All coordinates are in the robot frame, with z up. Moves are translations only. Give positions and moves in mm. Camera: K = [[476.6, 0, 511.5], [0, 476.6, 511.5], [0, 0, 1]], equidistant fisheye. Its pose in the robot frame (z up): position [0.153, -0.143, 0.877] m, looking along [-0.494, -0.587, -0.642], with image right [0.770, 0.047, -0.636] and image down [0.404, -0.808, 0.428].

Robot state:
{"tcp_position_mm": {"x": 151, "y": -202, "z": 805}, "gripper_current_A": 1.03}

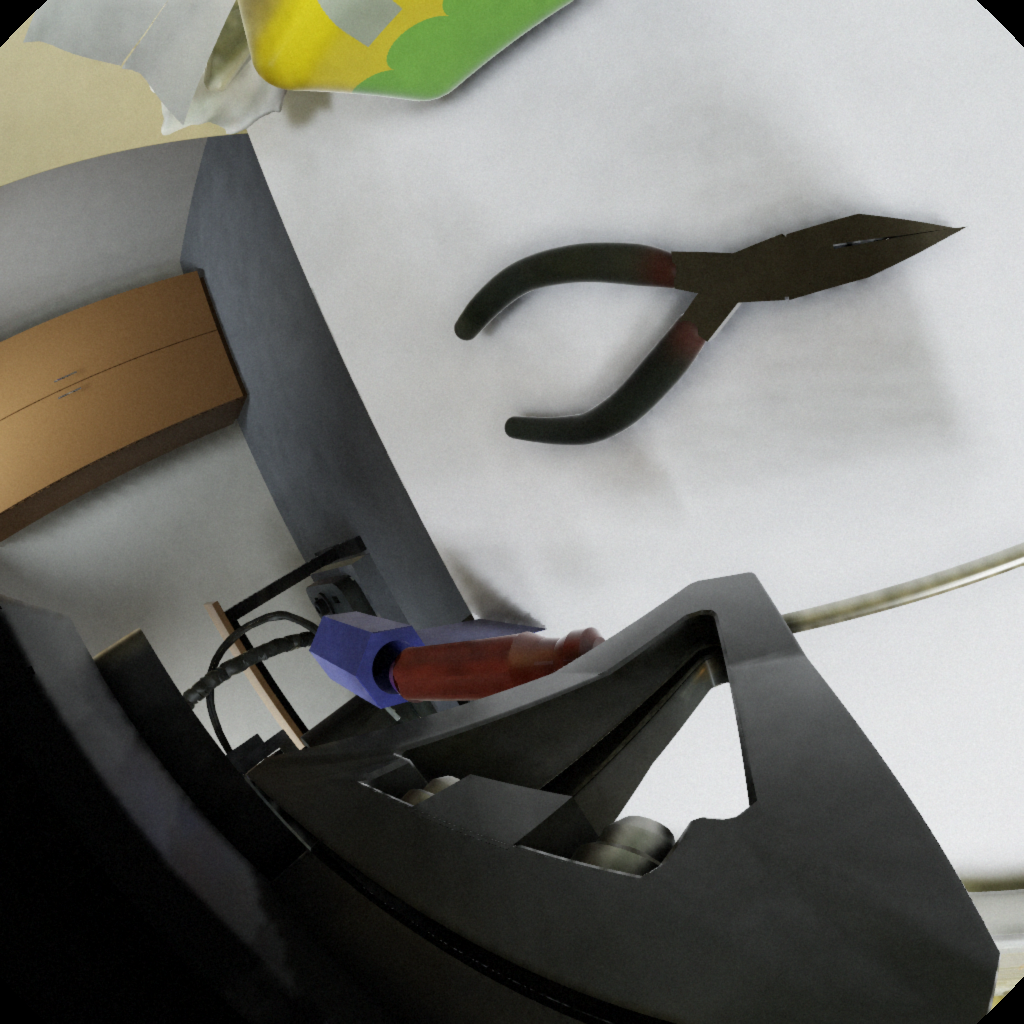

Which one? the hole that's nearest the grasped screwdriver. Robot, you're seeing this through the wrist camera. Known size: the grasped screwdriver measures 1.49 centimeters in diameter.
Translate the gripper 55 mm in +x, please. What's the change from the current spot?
{"x": 55, "y": 0, "z": 0}
